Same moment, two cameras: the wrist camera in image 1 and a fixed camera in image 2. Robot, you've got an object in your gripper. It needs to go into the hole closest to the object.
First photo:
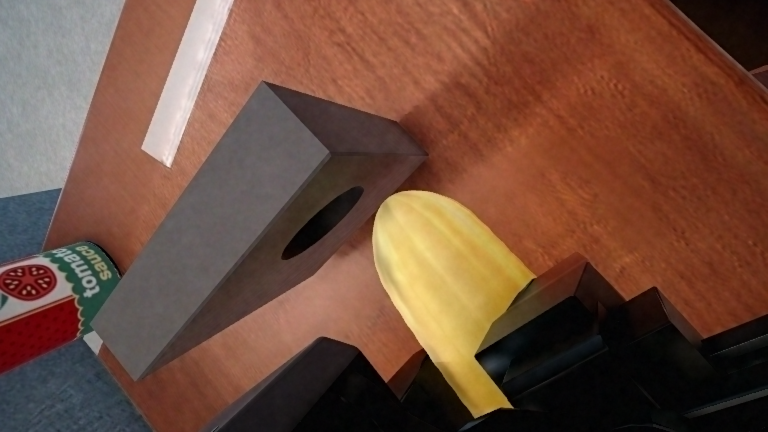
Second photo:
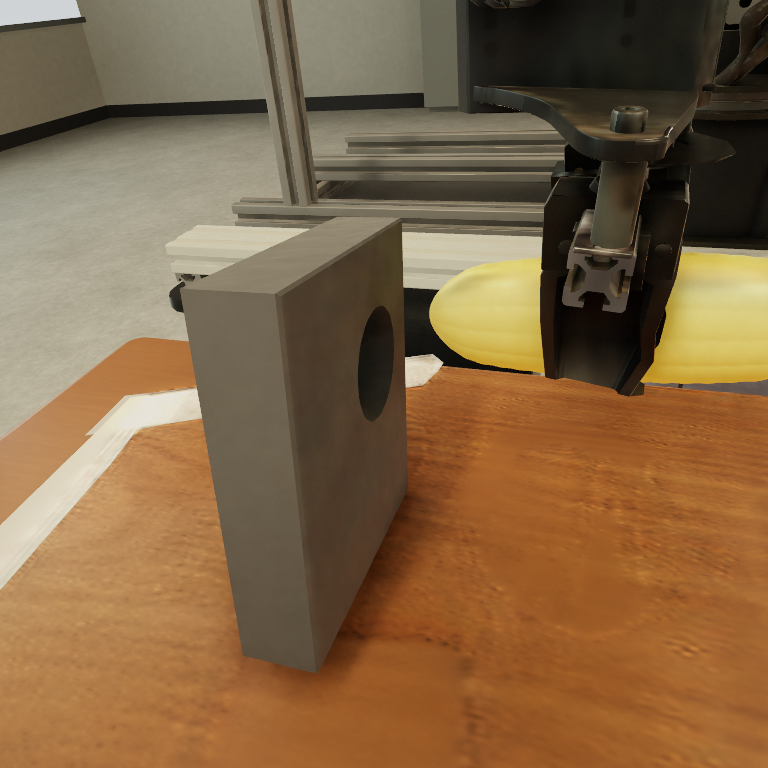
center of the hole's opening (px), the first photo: (324,223)
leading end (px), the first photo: (386,199)
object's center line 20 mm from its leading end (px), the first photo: (442,264)
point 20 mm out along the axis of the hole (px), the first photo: (373,276)
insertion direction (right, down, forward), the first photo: [-0.68, -0.72, 0.11]
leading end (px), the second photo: (430,312)
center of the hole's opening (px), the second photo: (377,363)
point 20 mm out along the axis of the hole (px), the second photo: (454,370)
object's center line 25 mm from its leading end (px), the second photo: (523,314)
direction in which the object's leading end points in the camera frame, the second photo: [-0.94, -0.06, 0.34]
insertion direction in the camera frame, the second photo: [-0.95, -0.09, 0.29]
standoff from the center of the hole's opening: 9.1 mm
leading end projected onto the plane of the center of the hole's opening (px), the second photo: (398,310)
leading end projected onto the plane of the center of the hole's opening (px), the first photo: (361,172)
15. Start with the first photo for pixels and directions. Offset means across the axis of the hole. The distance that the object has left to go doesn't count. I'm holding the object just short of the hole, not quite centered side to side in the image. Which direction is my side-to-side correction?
Leftward.
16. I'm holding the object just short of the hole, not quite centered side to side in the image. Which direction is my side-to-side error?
Rightward.
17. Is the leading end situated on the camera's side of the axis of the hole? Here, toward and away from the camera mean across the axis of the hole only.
yes
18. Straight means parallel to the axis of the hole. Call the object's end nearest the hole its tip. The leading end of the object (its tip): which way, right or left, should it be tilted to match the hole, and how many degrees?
Left, 3°
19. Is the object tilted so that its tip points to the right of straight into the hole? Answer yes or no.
yes
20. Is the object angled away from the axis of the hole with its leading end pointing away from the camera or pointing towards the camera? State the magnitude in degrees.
2 degrees away
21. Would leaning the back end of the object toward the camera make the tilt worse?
Yes
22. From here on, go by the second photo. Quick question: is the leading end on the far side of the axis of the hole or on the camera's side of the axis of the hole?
far side
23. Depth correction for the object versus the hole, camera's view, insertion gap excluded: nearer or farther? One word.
nearer
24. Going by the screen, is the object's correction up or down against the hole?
The correction is down on the screen.
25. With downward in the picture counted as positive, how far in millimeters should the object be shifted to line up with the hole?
+14.3 mm
